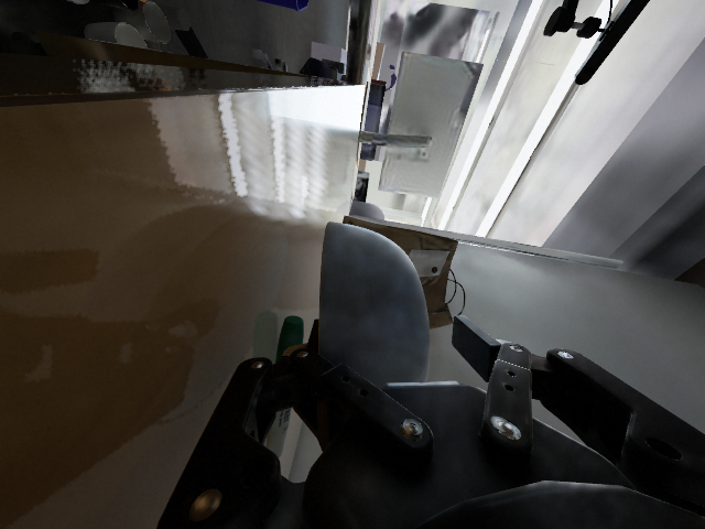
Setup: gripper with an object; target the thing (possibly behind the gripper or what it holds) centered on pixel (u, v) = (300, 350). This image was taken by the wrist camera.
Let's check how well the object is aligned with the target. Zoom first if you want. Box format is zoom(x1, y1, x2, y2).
zoom(180, 150, 530, 500)
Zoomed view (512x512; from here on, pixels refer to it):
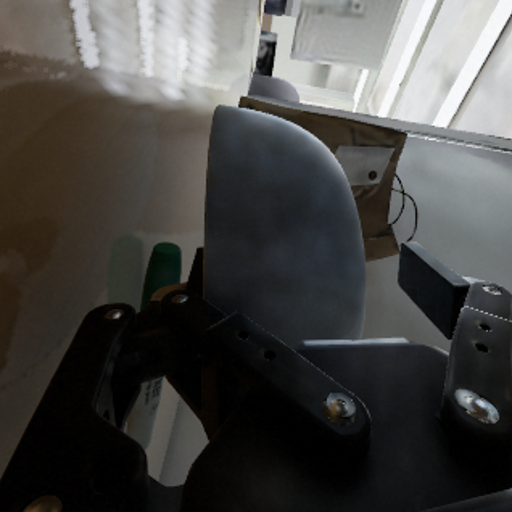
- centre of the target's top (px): (177, 292)
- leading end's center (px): (220, 255)
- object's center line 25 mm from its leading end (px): (262, 255)
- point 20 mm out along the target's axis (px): (211, 298)
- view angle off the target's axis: 81°
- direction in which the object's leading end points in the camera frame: [-1.00, 0.01, -0.03]
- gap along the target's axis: 20 mm
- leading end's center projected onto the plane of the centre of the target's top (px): (186, 249)
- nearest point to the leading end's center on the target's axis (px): (212, 298)
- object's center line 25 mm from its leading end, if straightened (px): (262, 263)
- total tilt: 11°
